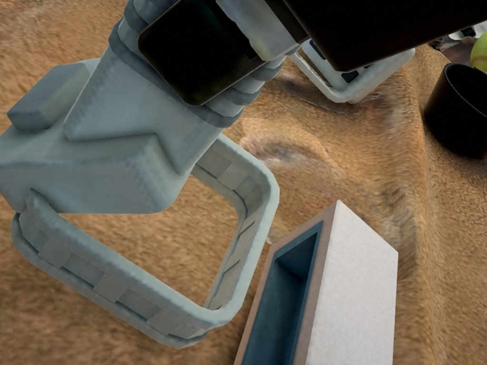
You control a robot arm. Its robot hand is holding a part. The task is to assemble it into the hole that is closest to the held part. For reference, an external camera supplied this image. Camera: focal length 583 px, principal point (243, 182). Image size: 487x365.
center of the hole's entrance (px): (277, 316)
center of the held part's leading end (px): (244, 264)
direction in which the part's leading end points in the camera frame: [0.80, 0.57, 0.20]
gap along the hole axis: 20.3 mm
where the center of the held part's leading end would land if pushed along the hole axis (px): (283, 296)
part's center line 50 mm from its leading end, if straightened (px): (137, 177)
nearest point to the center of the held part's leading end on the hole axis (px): (236, 283)
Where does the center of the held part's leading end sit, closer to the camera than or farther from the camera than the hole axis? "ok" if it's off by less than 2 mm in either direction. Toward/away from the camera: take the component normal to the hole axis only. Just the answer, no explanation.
farther
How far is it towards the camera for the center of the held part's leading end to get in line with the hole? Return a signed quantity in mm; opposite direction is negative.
6.1
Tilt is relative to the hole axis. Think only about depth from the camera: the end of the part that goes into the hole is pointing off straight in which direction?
Toward the camera
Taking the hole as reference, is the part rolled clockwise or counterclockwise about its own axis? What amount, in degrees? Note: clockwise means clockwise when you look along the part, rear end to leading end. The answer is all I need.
clockwise, 6 deg
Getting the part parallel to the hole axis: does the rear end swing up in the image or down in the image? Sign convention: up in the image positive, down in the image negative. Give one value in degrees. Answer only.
5
